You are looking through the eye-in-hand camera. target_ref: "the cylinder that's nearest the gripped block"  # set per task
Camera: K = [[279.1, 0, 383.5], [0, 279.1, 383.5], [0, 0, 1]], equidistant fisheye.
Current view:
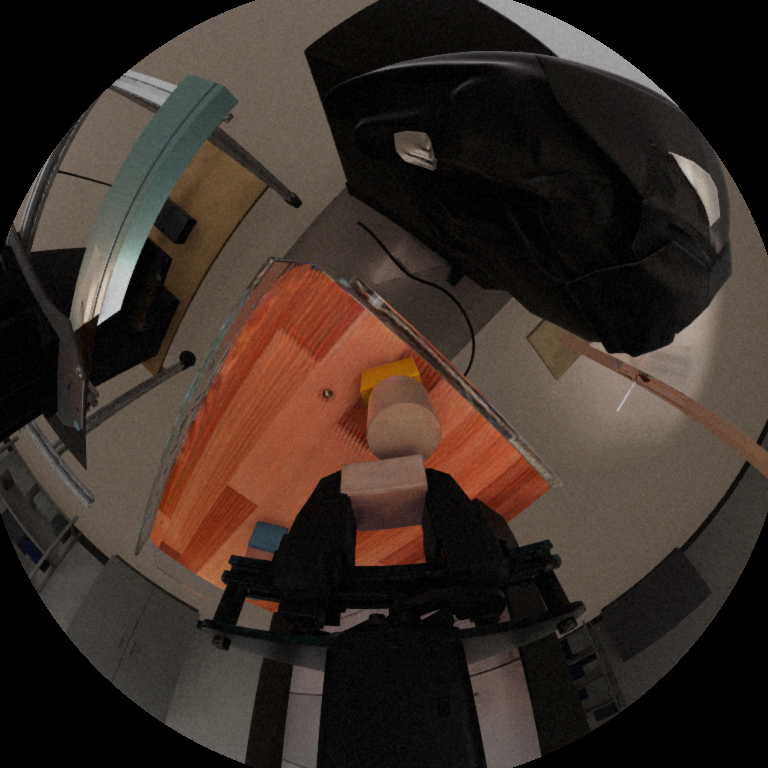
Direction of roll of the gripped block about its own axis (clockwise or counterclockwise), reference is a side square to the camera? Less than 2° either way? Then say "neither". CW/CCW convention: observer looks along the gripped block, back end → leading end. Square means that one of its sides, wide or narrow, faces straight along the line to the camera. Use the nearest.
counterclockwise

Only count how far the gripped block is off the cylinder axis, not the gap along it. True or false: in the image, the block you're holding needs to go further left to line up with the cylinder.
False

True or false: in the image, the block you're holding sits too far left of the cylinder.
True

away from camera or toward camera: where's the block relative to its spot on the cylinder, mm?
away from camera, 17.6 mm

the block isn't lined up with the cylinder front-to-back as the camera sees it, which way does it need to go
forward, toward the camera

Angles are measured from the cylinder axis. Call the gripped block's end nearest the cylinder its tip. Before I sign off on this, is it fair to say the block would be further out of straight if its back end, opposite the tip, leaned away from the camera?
Yes

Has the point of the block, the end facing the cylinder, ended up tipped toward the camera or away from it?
Toward the camera

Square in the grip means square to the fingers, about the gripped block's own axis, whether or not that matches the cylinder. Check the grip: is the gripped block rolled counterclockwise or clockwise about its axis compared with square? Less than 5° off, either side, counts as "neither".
counterclockwise
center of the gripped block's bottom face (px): (386, 481)
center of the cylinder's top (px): (404, 437)
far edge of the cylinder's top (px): (406, 467)
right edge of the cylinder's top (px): (442, 432)
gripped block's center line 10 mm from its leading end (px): (388, 502)
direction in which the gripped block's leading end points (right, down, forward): [-0.05, -0.55, 0.83]
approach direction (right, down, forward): [-0.03, -0.36, 0.93]
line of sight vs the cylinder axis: 33°
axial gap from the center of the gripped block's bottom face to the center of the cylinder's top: 4.3 mm
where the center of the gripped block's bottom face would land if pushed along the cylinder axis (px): (386, 474)
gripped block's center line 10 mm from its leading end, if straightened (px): (387, 498)
